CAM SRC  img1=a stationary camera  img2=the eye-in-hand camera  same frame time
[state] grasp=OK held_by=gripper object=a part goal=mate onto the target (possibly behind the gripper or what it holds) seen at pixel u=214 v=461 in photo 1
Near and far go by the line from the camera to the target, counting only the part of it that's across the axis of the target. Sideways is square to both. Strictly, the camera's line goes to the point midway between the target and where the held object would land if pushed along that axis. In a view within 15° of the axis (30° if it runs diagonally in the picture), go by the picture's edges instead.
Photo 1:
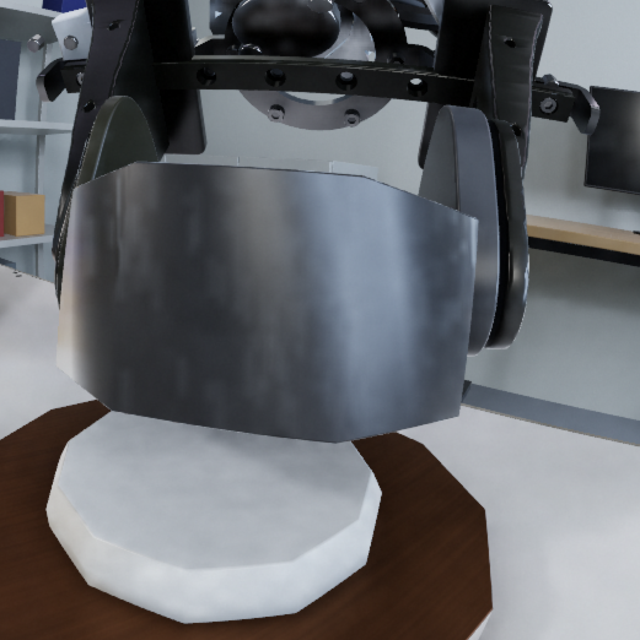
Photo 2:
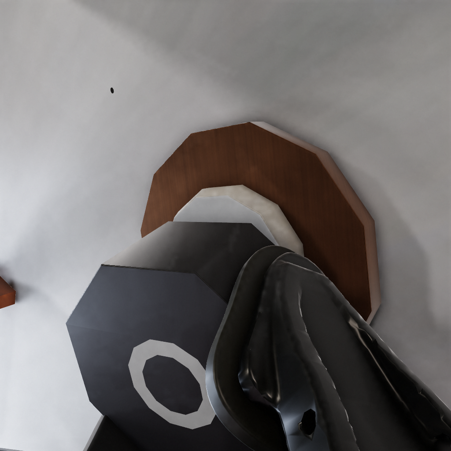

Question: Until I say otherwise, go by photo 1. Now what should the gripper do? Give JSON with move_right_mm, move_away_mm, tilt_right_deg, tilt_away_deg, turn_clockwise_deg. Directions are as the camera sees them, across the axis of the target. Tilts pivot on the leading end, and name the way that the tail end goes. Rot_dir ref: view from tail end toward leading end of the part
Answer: {"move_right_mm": -6.2, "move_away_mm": -12.3, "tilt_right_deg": -3, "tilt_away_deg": -13, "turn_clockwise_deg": 0}
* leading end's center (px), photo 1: [258, 383]
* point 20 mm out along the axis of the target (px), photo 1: [218, 333]
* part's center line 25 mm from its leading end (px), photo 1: [273, 230]
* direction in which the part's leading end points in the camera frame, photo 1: [-0.10, 0.99, -0.03]
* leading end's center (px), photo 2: [225, 321]
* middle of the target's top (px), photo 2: [220, 269]
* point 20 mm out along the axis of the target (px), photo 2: [174, 289]
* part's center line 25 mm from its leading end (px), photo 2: [178, 377]
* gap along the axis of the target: 8 mm
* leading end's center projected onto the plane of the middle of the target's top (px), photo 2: [240, 312]
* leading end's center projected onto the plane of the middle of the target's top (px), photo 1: [255, 423]
